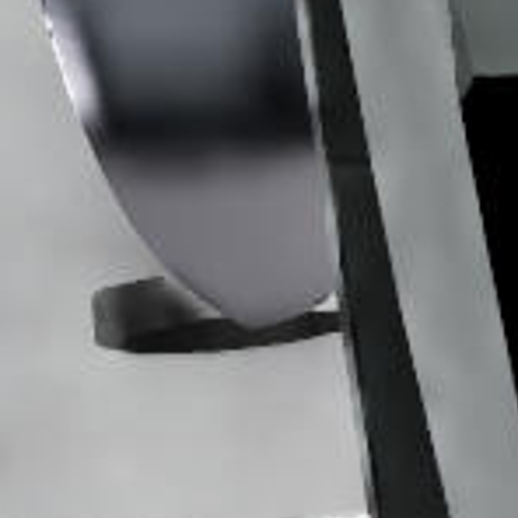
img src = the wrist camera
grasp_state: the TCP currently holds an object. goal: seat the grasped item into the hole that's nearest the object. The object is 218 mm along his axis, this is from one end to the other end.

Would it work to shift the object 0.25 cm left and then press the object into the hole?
No. Tilt the object's rear end 8° down in the image, pivoting on its leading end. Then make that move, and push it straight in.
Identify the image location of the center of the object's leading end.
(267, 322)
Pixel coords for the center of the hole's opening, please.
(233, 307)
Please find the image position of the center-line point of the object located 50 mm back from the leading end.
(231, 79)
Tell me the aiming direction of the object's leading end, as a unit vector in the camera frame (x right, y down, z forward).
[0.07, 0.39, 0.92]
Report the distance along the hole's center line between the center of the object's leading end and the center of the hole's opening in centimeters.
Can't tell exactly when looking along the axis: roughly 0.00 to 1.50 cm. A side view would help.
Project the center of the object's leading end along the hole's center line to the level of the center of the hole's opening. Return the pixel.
(267, 322)
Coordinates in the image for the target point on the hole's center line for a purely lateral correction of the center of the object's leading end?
(233, 306)
